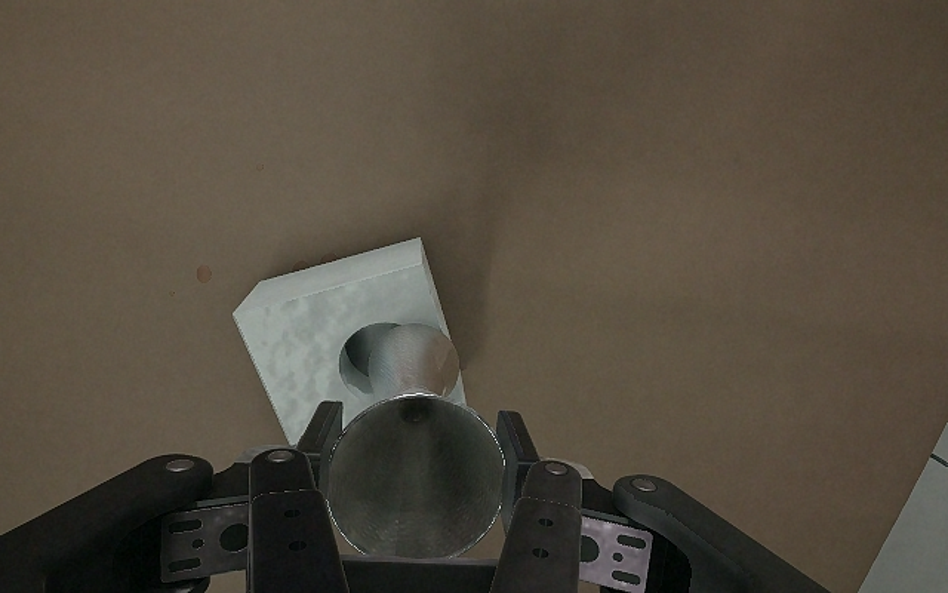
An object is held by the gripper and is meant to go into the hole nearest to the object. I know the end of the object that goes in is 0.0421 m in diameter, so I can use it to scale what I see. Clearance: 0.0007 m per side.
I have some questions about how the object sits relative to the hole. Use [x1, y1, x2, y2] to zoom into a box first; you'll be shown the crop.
[240, 193, 640, 593]
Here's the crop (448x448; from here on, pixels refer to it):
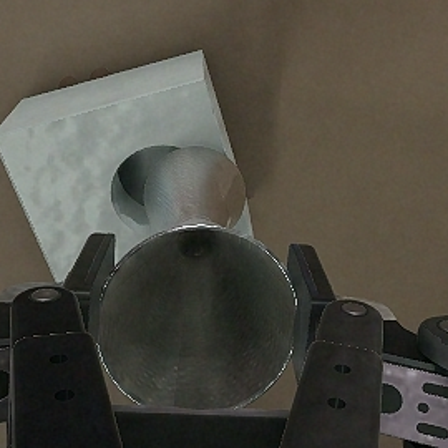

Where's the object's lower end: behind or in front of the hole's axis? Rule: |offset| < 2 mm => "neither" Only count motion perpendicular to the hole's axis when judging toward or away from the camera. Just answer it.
neither

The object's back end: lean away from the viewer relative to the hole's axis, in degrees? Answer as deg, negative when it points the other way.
-12

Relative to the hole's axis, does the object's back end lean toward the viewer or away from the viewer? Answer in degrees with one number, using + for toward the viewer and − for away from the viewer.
+12

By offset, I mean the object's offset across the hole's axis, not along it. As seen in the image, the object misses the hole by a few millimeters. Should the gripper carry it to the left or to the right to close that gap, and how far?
To the left, 13.3 mm

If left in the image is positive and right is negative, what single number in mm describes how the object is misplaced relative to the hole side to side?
-13.3 mm

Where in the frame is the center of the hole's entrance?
(163, 193)

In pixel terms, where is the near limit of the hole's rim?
(164, 145)

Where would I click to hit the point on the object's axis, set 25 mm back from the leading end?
(195, 212)

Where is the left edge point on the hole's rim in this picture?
(110, 191)

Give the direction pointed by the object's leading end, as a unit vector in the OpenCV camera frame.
[-0.11, -0.13, 0.98]

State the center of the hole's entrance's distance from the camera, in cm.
26.8 cm

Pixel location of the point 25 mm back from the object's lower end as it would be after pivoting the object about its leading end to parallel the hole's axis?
(195, 225)

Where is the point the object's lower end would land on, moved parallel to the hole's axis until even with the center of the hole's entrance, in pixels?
(195, 190)

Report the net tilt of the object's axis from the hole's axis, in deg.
12 degrees
